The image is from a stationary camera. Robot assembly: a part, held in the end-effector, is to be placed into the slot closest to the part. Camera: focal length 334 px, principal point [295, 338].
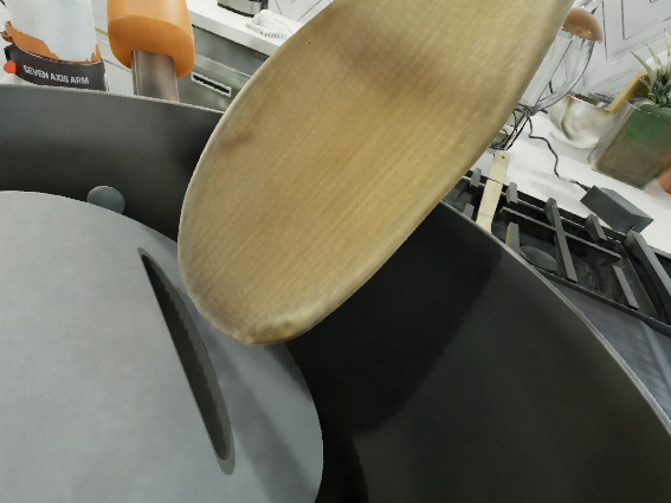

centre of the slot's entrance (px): [188, 341]
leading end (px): [199, 305]
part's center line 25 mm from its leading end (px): [265, 226]
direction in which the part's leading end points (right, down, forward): [-0.67, 0.70, 0.24]
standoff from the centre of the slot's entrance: 5.3 mm
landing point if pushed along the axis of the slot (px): [186, 319]
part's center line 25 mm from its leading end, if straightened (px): [267, 231]
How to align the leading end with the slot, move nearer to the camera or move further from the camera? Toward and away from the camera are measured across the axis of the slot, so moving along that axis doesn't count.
nearer
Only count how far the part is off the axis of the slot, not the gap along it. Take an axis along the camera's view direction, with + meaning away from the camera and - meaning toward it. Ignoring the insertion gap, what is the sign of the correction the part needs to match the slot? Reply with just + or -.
-
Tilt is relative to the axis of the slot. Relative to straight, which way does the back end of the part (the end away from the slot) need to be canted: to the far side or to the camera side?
Camera side
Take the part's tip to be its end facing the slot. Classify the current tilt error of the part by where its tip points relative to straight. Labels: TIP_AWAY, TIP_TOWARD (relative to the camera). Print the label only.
TIP_TOWARD
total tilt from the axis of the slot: 8°
